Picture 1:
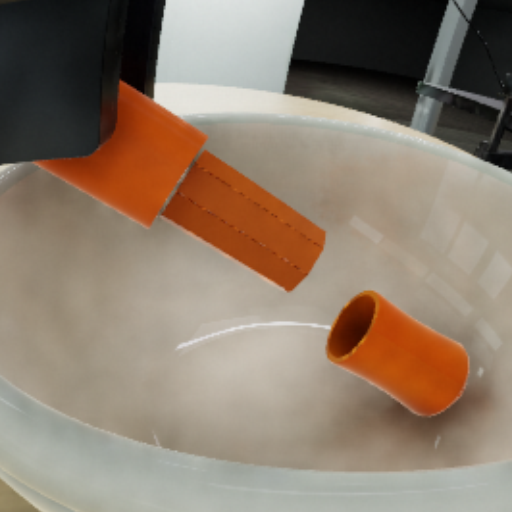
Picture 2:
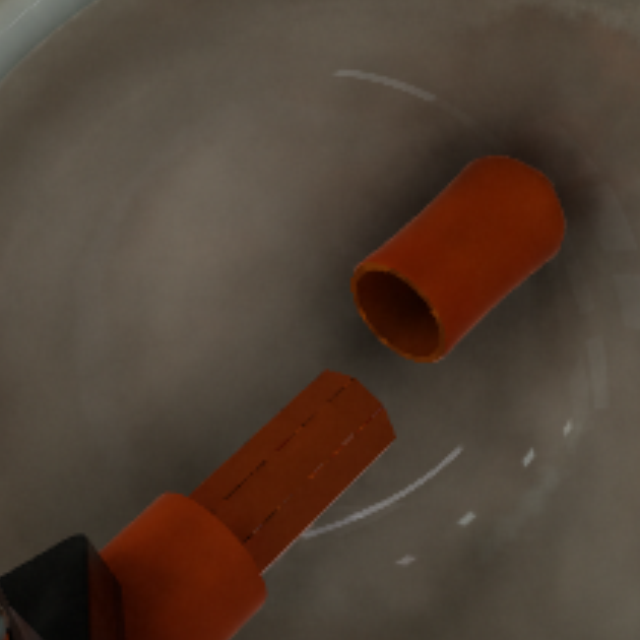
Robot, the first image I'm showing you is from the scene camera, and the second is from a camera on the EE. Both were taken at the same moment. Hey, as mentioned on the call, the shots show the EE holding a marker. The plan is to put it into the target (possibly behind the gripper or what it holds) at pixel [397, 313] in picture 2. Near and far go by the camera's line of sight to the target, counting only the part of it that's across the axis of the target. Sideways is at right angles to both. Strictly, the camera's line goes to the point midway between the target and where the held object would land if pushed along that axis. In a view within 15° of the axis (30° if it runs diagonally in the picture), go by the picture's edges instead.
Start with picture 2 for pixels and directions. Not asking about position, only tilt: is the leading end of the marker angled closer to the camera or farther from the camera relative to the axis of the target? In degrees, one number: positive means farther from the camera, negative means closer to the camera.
0
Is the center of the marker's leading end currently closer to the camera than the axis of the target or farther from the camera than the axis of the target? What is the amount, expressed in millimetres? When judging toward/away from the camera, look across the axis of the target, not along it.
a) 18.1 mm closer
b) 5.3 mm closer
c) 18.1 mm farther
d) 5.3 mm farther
b
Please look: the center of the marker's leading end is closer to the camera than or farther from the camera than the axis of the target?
closer
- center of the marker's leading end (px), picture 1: (303, 261)
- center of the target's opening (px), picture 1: (351, 325)
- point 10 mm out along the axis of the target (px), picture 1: (313, 302)
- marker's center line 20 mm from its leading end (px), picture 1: (211, 202)
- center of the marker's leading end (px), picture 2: (355, 410)
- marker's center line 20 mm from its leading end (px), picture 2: (251, 511)
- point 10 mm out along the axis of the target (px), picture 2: (351, 356)
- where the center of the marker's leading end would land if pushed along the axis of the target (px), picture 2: (440, 329)
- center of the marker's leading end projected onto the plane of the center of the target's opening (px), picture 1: (376, 309)
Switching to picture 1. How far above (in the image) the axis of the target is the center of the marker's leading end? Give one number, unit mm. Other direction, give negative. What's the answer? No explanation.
5.6
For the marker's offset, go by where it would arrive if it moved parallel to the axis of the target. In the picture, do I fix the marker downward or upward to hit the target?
Fix it downward in the picture.
